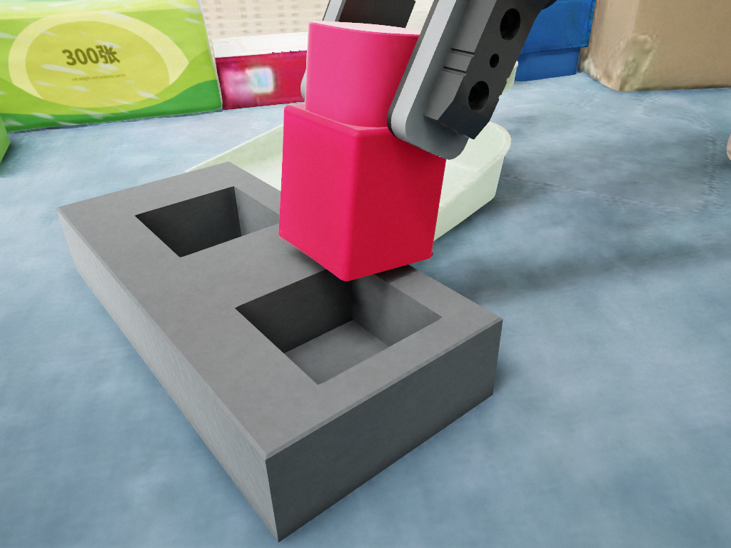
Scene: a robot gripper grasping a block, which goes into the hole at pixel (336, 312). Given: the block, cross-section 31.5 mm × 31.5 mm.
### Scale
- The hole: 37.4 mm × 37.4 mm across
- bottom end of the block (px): (355, 247)
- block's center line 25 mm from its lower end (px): (363, 161)
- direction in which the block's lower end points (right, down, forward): [-0.09, 0.89, 0.44]
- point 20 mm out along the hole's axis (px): (332, 242)
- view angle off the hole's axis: 54.3°
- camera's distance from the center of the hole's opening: 14.4 cm
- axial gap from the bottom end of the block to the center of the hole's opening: 4 mm
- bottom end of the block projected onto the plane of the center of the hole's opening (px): (355, 260)
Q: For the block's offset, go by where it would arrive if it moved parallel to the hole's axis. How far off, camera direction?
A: 25 mm too far from the camera.
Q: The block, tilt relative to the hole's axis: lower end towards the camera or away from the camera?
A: towards
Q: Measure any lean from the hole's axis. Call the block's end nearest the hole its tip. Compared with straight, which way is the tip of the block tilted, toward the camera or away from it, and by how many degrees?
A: Toward the camera, 5.4°
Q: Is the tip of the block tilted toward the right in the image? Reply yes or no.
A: no
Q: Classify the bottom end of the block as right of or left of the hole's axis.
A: right
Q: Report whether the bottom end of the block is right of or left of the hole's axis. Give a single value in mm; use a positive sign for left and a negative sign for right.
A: -6
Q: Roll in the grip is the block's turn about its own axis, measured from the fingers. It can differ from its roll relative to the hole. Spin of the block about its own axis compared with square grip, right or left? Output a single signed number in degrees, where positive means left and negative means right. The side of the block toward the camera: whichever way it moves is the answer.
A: -1.4
